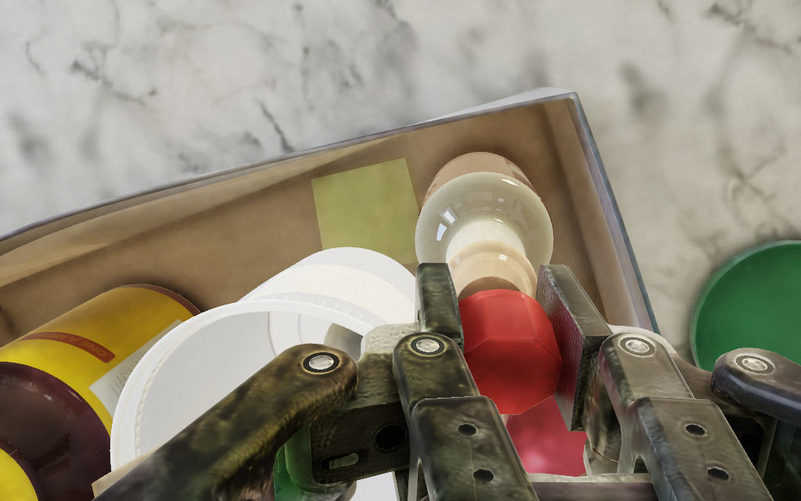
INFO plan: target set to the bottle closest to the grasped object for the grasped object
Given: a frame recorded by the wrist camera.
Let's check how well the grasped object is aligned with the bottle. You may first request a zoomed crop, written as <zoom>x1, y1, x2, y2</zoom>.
<zoom>410, 220, 590, 400</zoom>
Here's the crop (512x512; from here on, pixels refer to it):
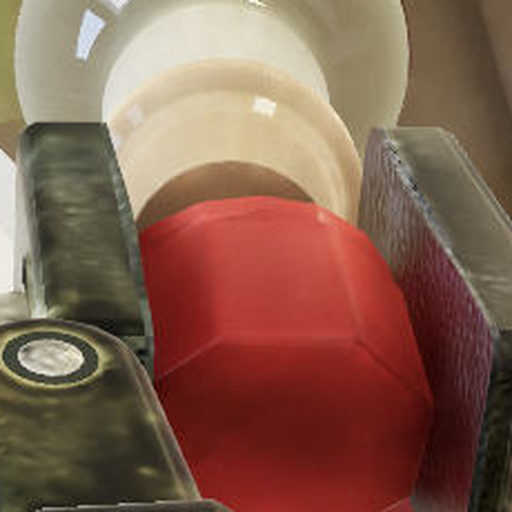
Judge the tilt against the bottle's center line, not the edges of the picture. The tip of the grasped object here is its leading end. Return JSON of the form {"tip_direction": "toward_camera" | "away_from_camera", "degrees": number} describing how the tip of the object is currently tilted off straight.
{"tip_direction": "toward_camera", "degrees": 26}
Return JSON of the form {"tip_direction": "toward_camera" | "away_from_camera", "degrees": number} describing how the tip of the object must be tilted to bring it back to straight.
{"tip_direction": "away_from_camera", "degrees": 26}
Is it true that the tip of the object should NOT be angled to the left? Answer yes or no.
yes
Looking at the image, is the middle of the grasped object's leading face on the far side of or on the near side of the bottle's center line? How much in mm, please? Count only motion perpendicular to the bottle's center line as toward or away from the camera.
far side, 0.2 mm
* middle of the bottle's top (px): x=230, y=260
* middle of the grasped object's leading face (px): x=242, y=310
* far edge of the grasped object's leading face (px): x=250, y=414
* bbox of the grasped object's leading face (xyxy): [92, 194, 391, 415]
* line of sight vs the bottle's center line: 17°
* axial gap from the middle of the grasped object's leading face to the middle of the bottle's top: 12.6 mm
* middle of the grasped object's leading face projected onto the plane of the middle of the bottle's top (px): x=236, y=262
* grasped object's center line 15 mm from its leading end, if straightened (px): x=250, y=376
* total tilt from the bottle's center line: 26°
